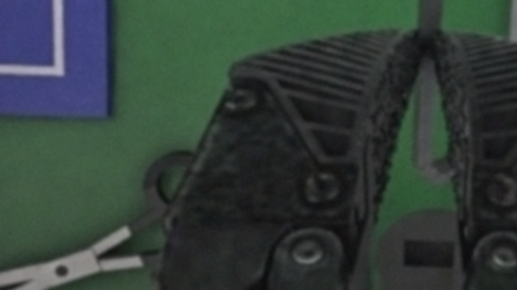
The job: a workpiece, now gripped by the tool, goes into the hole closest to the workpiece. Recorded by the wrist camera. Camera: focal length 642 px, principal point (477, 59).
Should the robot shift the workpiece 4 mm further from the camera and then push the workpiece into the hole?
Not yet. That move goes the wrong way. Turn the workpiece 26 degrees clockwise, as seen from its back end. Move the workpiece 4 mm nearer to the camera. Then slide it straight in.

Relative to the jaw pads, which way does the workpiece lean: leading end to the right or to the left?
Left

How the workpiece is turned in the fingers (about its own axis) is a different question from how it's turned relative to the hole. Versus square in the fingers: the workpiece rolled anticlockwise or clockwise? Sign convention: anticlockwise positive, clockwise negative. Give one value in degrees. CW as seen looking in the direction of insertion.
26

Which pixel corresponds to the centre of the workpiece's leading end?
(442, 175)

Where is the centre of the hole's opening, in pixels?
(436, 253)

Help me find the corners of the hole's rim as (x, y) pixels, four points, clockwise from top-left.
(403, 239), (469, 242), (469, 268), (401, 266)

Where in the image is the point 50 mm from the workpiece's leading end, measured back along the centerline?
(454, 35)

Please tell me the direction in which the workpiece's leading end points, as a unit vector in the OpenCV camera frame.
[-0.09, 0.80, 0.59]

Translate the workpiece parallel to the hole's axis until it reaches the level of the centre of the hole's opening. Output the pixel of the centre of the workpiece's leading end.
(436, 244)
